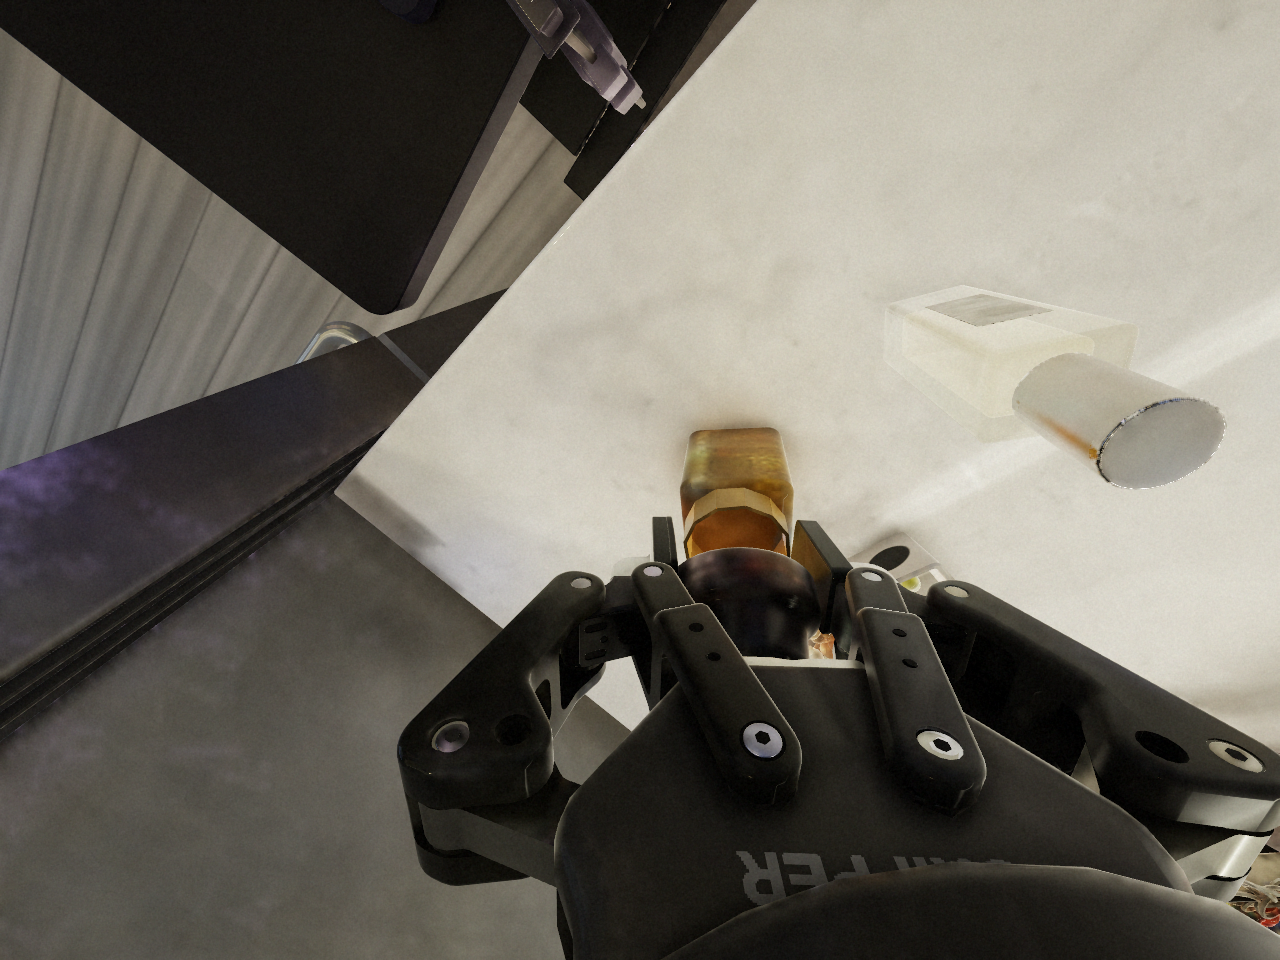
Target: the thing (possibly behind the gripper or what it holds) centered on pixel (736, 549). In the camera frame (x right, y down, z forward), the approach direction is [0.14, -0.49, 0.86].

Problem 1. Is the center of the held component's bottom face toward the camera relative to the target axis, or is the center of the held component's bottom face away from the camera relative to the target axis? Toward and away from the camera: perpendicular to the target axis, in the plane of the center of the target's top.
Toward

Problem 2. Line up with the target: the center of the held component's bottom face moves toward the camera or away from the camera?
Away

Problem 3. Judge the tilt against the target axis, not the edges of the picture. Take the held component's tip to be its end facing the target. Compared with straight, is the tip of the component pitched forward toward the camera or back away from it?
The tip is pitched forward toward the camera.

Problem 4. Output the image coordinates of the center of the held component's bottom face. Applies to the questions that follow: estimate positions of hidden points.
[738, 584]

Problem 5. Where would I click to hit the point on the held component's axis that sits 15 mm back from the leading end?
[741, 627]

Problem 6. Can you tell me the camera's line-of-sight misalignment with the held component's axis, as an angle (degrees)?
57 degrees

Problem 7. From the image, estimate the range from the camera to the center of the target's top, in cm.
17.7 cm

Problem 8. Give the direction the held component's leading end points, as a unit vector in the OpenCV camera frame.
[0.09, -0.70, 0.71]

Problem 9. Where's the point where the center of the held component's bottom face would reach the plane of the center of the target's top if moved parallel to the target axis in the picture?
[736, 543]
